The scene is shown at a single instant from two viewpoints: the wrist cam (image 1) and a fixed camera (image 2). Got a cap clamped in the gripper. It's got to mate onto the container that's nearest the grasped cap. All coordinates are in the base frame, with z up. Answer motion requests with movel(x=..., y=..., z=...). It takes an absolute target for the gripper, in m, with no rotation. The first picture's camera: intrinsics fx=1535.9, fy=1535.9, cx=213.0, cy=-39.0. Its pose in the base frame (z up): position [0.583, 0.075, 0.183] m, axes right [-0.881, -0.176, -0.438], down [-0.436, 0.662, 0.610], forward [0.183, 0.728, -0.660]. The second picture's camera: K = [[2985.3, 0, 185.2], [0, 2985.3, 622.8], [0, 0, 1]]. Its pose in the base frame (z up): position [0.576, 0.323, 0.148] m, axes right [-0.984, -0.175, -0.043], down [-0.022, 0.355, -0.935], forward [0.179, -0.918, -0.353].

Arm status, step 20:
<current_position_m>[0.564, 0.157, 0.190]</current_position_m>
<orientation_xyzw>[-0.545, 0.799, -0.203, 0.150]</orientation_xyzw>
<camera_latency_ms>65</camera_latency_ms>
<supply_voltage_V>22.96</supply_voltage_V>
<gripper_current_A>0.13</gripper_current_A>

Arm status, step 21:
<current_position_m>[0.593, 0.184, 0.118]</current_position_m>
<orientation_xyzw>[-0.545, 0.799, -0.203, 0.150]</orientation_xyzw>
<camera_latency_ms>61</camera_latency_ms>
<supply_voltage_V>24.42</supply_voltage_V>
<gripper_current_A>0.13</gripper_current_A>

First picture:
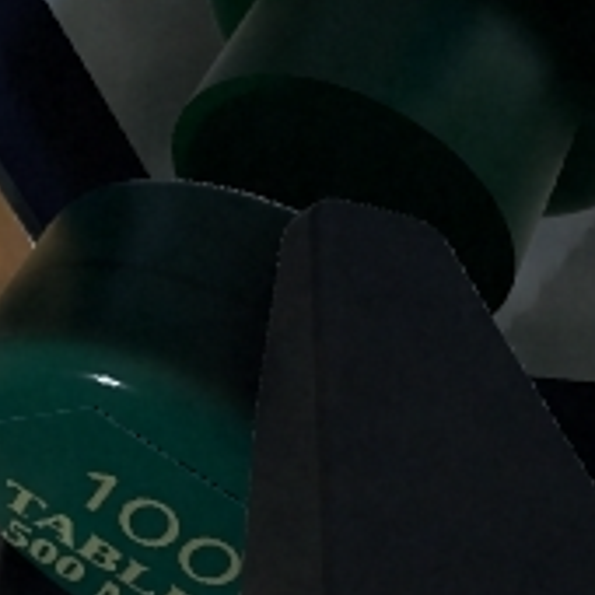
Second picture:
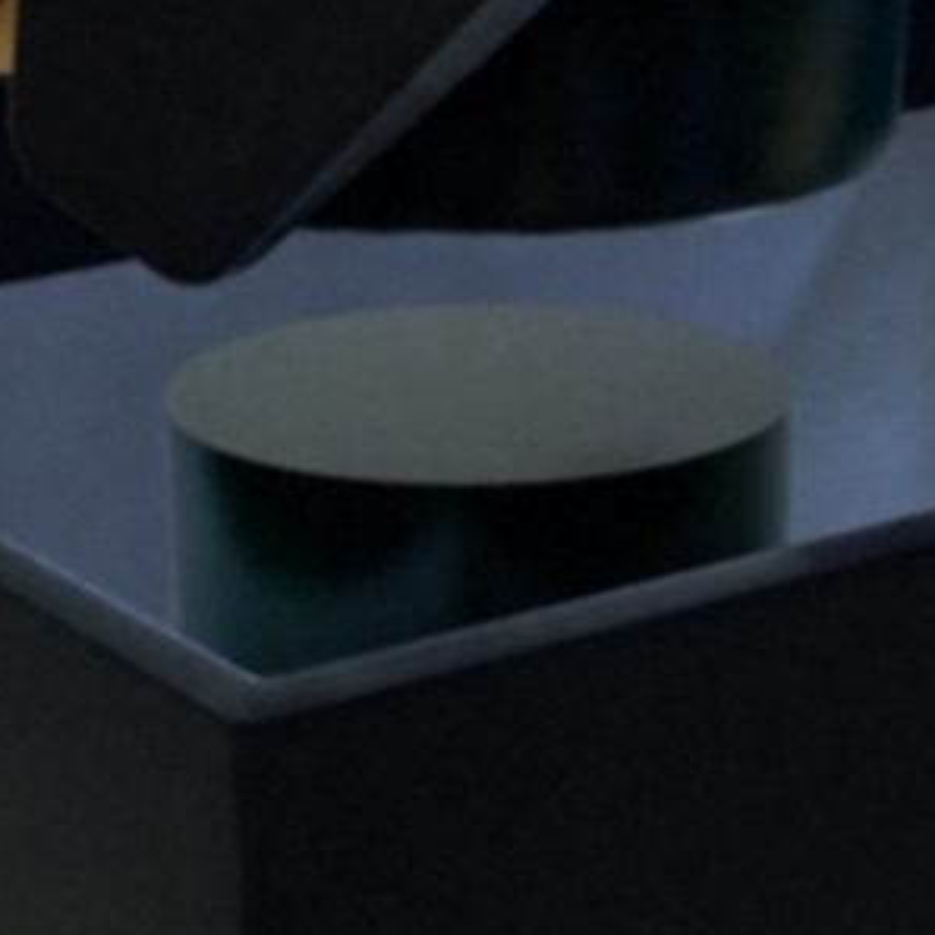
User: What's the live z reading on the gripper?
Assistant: 0.118 m
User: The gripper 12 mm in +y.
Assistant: movel(x=0.593, y=0.196, z=0.118)
